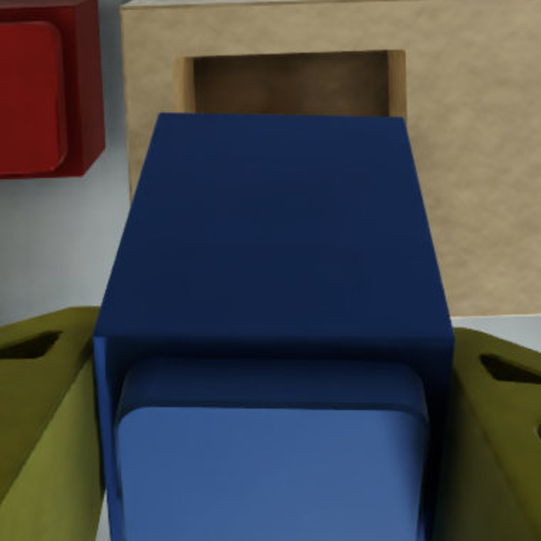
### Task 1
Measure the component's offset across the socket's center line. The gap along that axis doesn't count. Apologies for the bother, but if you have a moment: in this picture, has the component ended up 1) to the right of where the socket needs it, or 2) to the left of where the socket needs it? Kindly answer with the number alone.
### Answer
2

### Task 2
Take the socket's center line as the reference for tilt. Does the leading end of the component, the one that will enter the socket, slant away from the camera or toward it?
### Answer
toward

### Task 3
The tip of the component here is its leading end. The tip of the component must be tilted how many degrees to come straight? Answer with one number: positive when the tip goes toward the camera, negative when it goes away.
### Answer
-17°

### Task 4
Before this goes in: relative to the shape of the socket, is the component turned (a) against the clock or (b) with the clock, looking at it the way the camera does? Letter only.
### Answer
b

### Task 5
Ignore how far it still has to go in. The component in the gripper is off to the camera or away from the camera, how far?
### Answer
Away from the camera, 0.7 mm.
